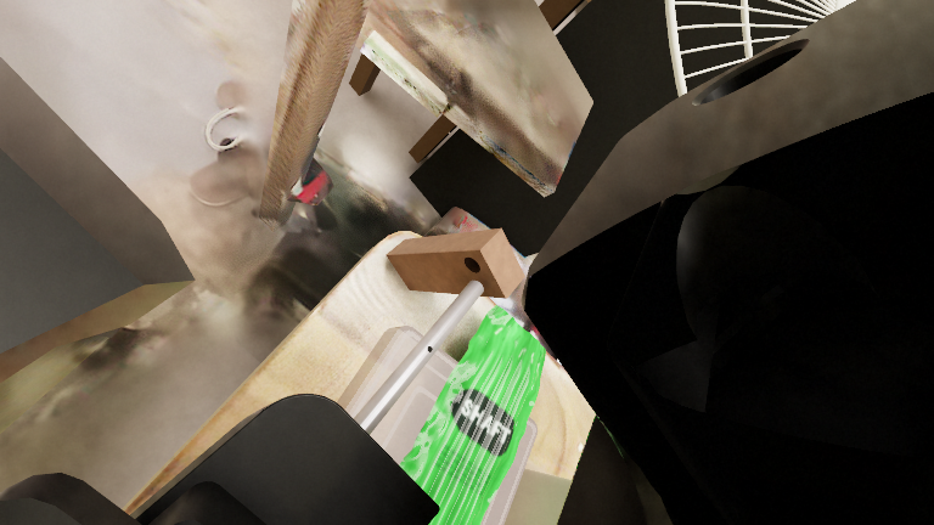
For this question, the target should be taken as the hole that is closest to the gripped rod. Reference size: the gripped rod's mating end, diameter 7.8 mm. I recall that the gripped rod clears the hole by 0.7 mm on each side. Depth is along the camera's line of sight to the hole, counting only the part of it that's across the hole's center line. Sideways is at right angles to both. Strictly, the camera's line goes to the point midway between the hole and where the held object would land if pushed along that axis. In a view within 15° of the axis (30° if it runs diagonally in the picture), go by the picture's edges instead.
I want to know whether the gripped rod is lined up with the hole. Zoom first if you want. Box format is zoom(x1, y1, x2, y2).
zoom(420, 240, 550, 370)
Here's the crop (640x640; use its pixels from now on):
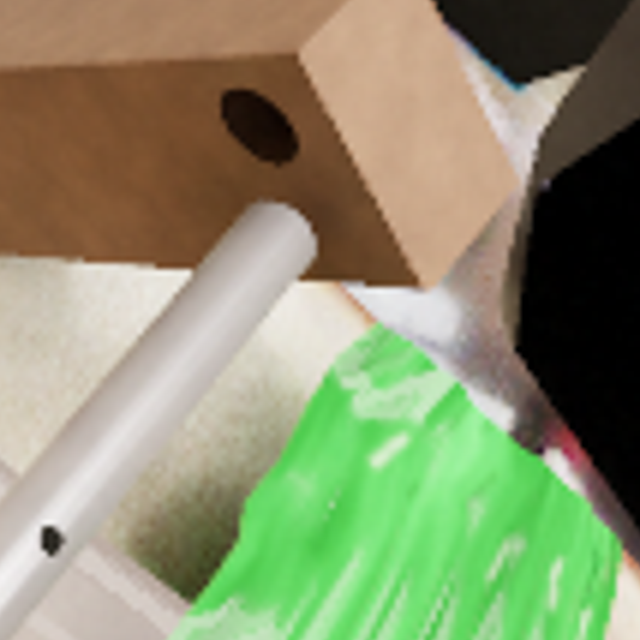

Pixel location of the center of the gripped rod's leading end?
[286, 226]

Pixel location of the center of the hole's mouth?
[258, 126]

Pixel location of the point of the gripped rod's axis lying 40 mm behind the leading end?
[29, 538]

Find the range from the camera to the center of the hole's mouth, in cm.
16.4 cm

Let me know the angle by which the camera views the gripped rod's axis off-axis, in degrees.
54 degrees

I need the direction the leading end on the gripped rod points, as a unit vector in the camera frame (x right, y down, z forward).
[0.53, -0.58, 0.61]

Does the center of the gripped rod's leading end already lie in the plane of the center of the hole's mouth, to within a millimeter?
No

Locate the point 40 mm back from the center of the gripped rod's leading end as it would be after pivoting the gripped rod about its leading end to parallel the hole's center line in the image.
[4, 536]

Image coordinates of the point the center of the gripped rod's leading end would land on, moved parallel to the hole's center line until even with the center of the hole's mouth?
[313, 196]

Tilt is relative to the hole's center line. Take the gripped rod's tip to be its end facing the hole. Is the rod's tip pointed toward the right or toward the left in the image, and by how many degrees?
Toward the left, 2°

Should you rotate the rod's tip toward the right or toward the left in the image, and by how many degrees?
Toward the right, 2°

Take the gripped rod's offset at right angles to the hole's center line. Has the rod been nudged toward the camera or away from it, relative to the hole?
Away from it

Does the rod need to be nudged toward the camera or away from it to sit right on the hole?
Toward it

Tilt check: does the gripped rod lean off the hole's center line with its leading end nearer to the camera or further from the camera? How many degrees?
Further, 5 degrees
